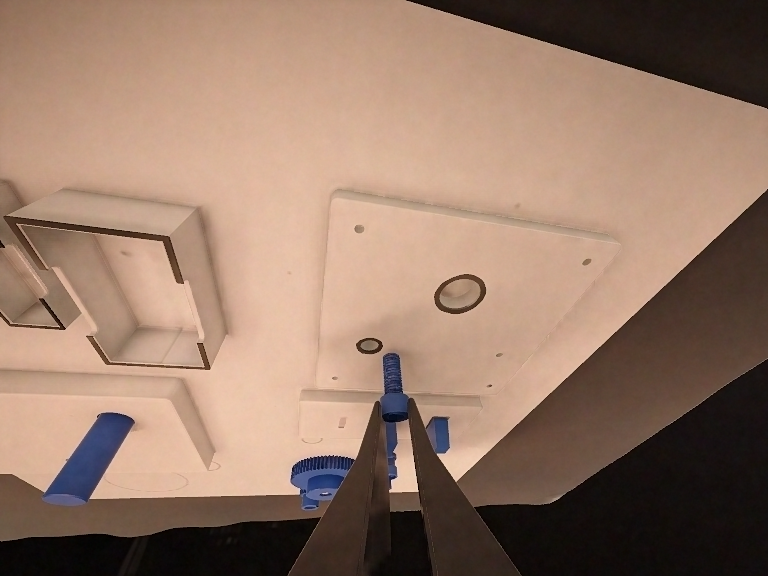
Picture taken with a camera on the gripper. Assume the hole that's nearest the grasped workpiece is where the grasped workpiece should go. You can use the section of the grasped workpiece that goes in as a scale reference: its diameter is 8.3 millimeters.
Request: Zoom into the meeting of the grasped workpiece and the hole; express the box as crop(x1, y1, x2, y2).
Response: crop(350, 310, 470, 430)
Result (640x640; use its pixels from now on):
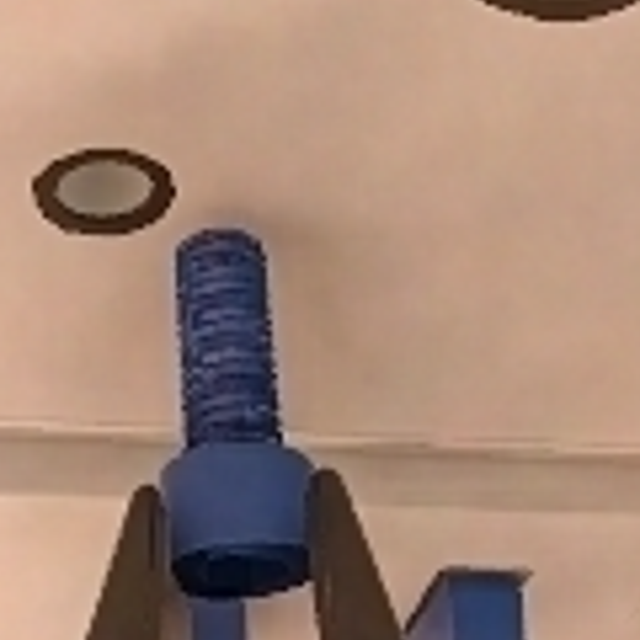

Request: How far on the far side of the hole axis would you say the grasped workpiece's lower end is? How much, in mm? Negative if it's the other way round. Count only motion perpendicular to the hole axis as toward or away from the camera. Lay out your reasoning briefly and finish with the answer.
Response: Leading end at (219, 251), hole at (104, 193)
Gap along the axis ≈ 3.0 mm
Pushed straight in, it lands at (216, 224)
Its miss has a component of 40.3 px farther from the camera
Scale that way ≈ 6.82 px/mm
Offset = 40.3 / 6.82 = 5.9 mm
Final answer: 5.9

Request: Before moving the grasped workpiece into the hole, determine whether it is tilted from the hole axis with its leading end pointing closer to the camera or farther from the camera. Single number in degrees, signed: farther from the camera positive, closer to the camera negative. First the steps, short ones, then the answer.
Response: If it were straight, the grasped workpiece would be seen about 54° from end-on
It's seen about 60° from end-on
Its back end leans 60 - 54 = 6° farther from the camera, so its leading end points closer to the camera
Final answer: -6

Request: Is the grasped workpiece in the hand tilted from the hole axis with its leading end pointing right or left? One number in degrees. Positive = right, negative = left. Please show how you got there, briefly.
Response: Leading end at (219, 251)
20 mm back along its center line: (236, 468)
If it were straight, that would be at (241, 456)
The difference has a component of 4.8 px left
At about 12.24 px/mm, that's 4.8 / 12.24 = 0.4 mm
Its back end leans asin(0.4 / 20) = 1° that way, so its leading end points right
Final answer: 1
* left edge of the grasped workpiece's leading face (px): (173, 254)
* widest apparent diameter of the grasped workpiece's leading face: 91 px
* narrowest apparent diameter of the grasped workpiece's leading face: 46 px
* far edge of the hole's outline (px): (108, 223)
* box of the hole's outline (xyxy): [55, 161, 152, 223]
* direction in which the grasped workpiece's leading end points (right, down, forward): [-0.05, -0.73, 0.69]
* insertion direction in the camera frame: [-0.07, -0.64, 0.76]
